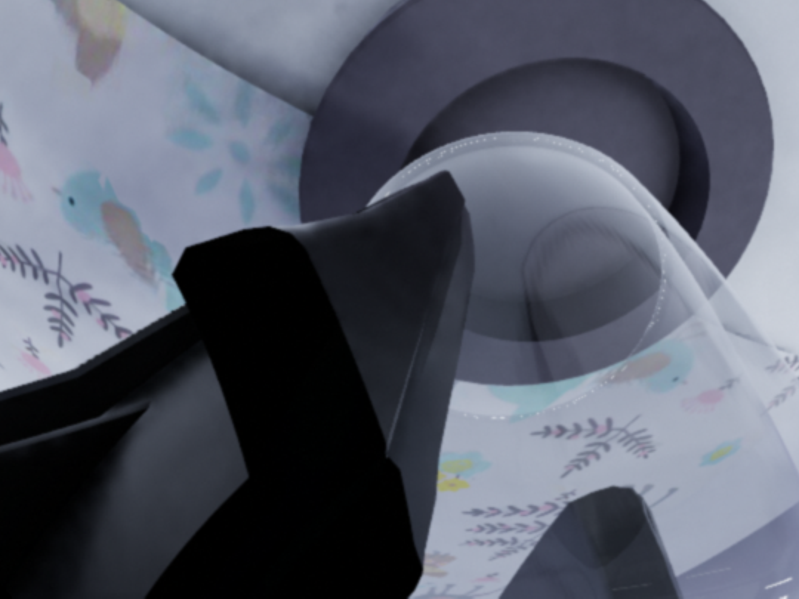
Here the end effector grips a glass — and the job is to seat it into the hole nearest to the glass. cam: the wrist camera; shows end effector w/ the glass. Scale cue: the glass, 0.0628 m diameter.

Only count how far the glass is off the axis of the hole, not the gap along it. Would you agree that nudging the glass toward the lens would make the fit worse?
No
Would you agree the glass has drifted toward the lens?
No
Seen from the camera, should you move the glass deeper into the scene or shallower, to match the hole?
Shallower
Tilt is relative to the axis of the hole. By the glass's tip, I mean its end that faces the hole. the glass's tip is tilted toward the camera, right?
no
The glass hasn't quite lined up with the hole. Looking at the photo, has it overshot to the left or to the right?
It has overshot to the left.
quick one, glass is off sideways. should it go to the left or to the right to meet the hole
to the right
